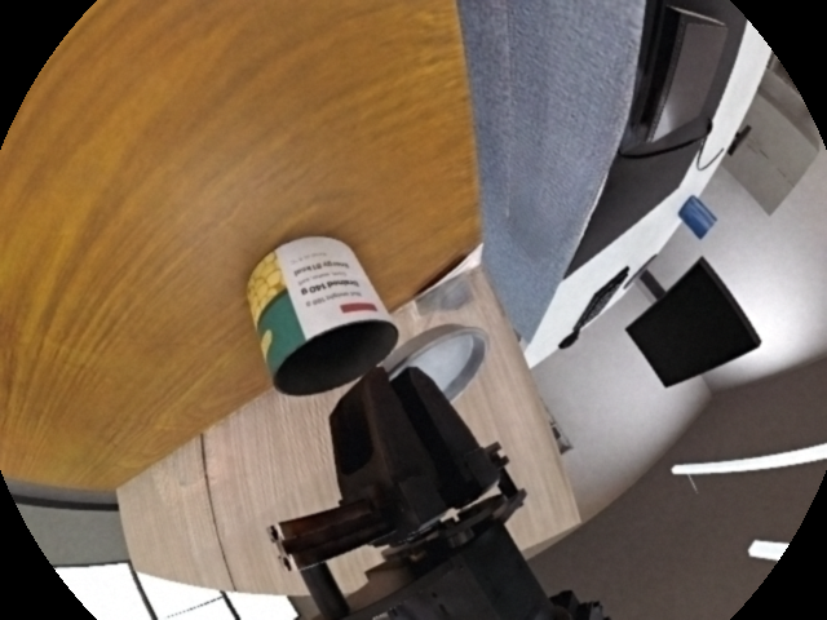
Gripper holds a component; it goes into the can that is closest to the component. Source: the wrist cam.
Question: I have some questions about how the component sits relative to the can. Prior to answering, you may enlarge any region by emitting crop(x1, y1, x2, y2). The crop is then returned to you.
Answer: crop(210, 170, 570, 530)
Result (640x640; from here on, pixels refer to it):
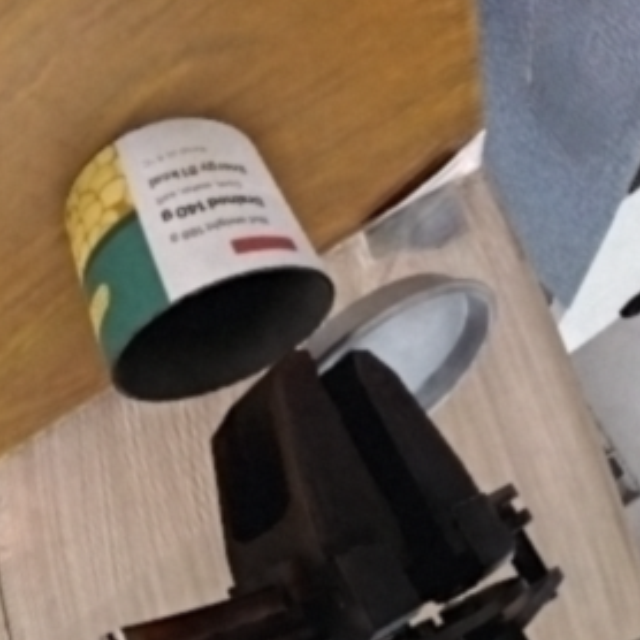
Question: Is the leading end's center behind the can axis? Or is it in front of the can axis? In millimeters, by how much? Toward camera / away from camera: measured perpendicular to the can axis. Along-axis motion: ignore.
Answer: 3.4 mm in front
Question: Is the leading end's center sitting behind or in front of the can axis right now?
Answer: in front
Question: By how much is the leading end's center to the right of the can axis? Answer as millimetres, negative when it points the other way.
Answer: 30.1
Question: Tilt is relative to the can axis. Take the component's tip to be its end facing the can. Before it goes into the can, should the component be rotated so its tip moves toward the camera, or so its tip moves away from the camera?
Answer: It should be rotated so its tip moves toward the camera.
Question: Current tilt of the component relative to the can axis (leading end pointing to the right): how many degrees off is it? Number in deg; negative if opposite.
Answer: -6
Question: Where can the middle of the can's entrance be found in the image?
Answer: (227, 343)
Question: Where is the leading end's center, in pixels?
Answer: (372, 366)
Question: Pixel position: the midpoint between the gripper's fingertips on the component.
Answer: (294, 384)
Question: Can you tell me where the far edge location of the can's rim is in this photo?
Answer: (253, 374)
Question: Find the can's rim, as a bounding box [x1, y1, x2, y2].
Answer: [114, 269, 329, 400]
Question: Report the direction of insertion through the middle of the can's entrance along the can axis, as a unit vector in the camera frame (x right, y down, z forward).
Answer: [-0.48, -0.76, 0.43]
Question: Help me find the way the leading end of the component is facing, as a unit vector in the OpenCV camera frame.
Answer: [-0.56, -0.59, 0.58]
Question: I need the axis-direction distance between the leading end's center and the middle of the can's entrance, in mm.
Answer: 24.9
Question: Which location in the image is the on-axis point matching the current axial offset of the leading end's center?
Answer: (267, 426)
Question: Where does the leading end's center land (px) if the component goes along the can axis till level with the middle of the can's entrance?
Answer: (325, 286)
